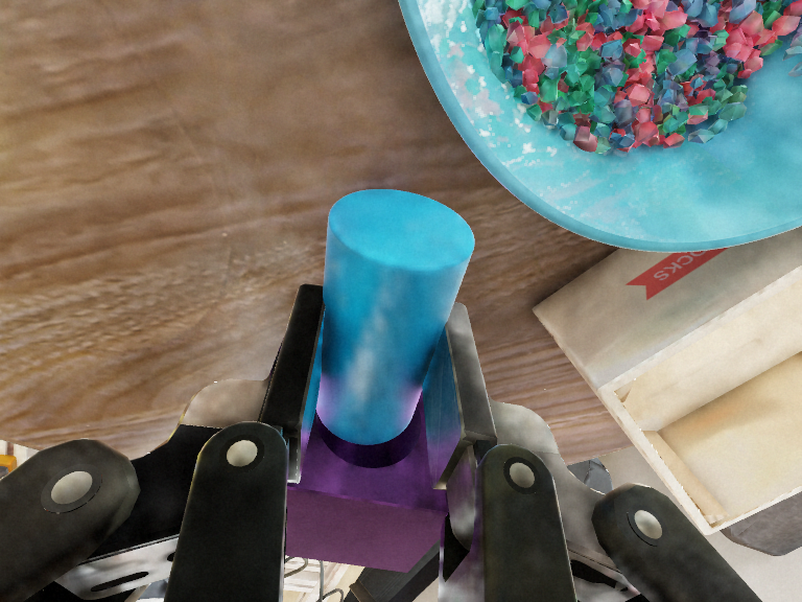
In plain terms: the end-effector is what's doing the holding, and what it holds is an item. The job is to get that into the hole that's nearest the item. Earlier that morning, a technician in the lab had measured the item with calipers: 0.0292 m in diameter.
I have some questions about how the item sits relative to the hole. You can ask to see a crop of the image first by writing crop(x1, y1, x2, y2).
crop(190, 200, 560, 570)
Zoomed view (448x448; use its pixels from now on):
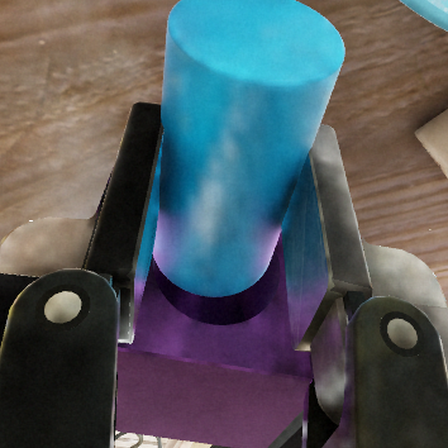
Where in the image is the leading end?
(212, 242)
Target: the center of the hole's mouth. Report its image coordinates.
(218, 261)
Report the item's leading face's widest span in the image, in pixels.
121
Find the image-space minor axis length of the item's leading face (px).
102
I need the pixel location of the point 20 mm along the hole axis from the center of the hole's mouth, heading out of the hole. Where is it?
(236, 212)
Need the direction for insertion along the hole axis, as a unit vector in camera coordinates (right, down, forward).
[-0.25, 0.72, 0.65]
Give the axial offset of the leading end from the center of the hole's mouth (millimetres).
5
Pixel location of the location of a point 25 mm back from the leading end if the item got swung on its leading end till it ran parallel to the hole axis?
(235, 175)
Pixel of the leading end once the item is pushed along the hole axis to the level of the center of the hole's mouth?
(209, 252)
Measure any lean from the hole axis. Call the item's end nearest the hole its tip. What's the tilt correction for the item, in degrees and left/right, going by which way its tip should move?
4° left
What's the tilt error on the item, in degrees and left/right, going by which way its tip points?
4° right
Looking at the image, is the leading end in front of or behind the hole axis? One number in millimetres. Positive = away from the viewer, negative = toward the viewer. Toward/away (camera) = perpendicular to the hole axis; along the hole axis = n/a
+2
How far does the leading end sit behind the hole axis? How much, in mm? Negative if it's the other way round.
+2
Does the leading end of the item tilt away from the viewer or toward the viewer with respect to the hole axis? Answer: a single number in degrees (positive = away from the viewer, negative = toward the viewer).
0
